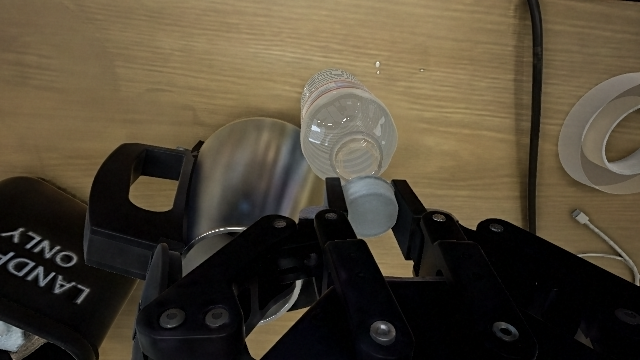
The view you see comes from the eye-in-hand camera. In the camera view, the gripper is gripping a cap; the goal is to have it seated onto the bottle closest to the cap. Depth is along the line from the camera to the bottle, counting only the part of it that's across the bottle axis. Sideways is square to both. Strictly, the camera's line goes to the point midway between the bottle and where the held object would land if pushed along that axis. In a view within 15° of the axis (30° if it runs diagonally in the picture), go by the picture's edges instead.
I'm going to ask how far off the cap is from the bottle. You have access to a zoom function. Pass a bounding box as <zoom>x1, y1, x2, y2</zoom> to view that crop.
<zoom>300, 100, 440, 240</zoom>
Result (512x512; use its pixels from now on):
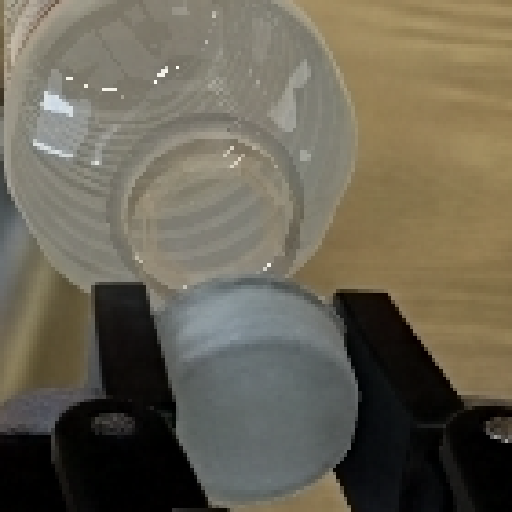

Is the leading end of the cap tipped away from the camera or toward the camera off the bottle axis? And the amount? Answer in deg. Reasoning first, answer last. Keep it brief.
Leading end at (238, 368)
10 mm back along its center line: (251, 415)
If it were straight, that would be at (252, 404)
The difference has a component of 10.2 px away from the camera
At about 7.16 px/mm, that's 10.2 / 7.16 = 1.4 mm
Its tail end leans asin(1.4 / 10) = 8° that way, so its leading end points toward the camera
So: Toward, 8°

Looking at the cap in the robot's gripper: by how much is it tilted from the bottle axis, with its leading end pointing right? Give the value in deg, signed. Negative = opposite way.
4

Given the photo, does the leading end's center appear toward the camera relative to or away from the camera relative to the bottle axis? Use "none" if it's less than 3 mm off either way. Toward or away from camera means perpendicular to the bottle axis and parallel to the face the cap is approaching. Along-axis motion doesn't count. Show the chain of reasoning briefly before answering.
Leading end at (238, 368), bottle at (216, 235)
Gap along the axis ≈ 28.4 mm
Pushed straight on, it lands at (207, 282)
Its miss has a component of 40.7 px away from the camera
Scale that way ≈ 6.21 px/mm
Offset = 40.7 / 6.21 = 6.6 mm
So: Away

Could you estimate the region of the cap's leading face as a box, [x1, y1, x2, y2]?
[127, 272, 350, 455]

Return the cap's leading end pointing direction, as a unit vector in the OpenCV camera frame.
[-0.04, -0.53, 0.85]

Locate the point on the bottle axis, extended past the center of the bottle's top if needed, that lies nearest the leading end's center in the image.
(249, 315)
